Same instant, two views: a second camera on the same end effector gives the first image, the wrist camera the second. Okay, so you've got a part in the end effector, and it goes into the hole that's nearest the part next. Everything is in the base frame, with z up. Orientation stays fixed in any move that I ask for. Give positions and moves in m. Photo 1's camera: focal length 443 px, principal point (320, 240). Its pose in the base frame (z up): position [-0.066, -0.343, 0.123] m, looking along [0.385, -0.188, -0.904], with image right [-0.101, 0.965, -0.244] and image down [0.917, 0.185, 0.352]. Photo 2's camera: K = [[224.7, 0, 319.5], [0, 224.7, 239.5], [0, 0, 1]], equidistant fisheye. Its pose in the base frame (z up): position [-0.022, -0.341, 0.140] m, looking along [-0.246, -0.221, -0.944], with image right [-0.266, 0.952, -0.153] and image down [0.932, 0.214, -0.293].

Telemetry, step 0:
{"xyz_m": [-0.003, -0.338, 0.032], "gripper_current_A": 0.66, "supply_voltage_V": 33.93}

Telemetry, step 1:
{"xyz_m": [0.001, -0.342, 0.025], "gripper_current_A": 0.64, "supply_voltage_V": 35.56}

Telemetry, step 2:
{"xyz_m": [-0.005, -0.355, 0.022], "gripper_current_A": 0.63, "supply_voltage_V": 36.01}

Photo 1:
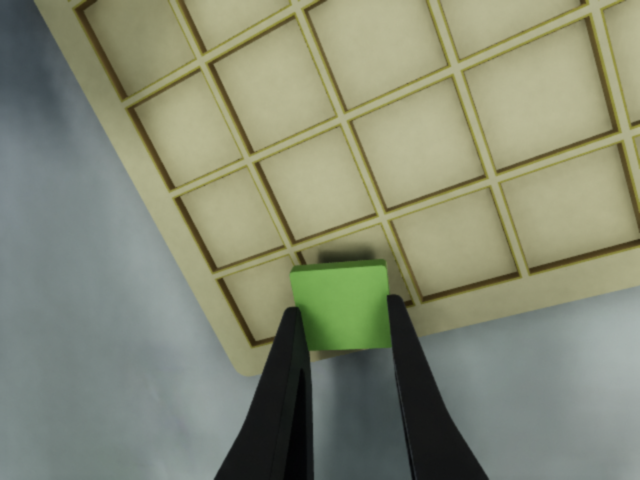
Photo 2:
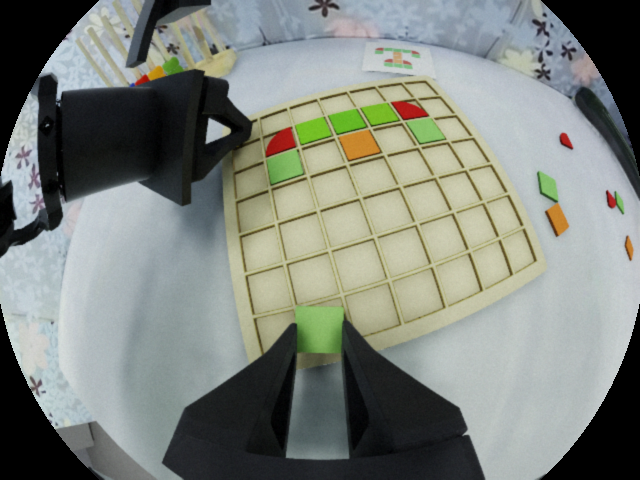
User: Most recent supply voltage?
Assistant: 36.01 V
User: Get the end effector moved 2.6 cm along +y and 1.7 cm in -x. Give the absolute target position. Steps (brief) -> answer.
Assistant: Now at [-0.005, -0.355, 0.022]
Move by [-0.017, 0.026, 0.000]
x: -0.005 - 0.017 = -0.022
y: -0.355 + 0.026 = -0.329
z: 0.022 + 0.000 = 0.022
Final answer: [-0.022, -0.329, 0.022]
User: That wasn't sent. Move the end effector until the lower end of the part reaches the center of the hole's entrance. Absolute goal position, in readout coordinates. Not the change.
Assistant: [-0.007, -0.355, 0.010]
